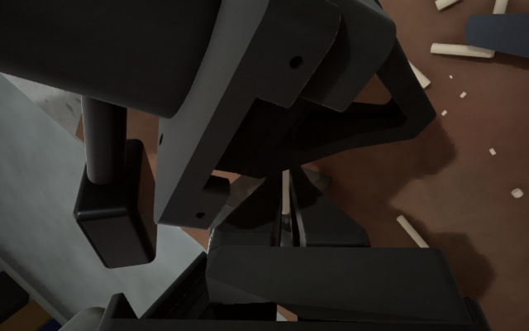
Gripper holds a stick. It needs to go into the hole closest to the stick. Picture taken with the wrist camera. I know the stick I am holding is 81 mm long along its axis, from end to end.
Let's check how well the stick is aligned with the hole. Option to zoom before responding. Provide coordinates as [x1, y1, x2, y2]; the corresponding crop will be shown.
[230, 150, 330, 250]
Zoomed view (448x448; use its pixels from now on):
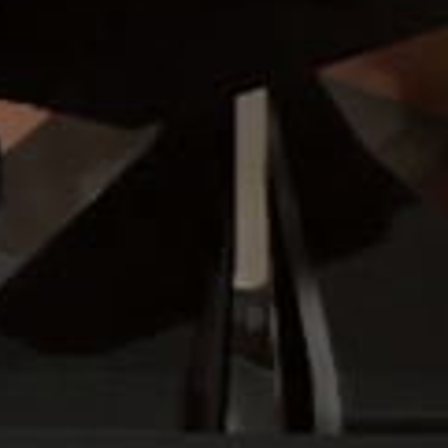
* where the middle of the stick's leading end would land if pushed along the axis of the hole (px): [243, 296]
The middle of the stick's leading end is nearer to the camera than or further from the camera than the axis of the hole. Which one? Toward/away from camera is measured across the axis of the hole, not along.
further
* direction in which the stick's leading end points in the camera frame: [0.02, 0.85, 0.53]
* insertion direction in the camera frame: [-0.12, 0.86, 0.50]
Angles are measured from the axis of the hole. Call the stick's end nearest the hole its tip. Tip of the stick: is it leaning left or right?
Right.
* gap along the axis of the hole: 0.0025 m
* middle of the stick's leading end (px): [246, 279]
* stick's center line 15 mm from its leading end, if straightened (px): [265, 179]
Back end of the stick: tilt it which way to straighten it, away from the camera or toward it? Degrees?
Away from the camera, 3°
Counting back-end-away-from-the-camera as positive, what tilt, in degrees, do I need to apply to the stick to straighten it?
3 degrees
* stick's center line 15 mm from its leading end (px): [247, 181]
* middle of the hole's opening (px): [238, 316]
